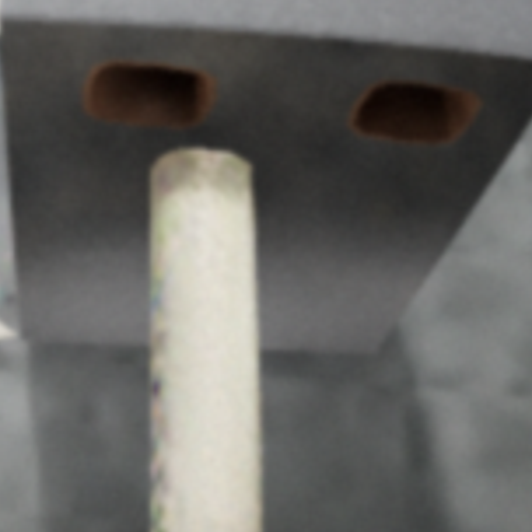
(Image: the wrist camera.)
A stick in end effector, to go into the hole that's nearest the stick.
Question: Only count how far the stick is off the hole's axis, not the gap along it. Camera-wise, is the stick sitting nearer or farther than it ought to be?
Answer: farther

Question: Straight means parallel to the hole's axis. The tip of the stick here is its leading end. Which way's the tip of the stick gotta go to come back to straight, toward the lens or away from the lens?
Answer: Away

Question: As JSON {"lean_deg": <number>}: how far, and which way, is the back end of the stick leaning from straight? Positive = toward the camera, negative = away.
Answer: {"lean_deg": -6}

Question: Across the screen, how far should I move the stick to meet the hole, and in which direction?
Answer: 5.8 mm to the left
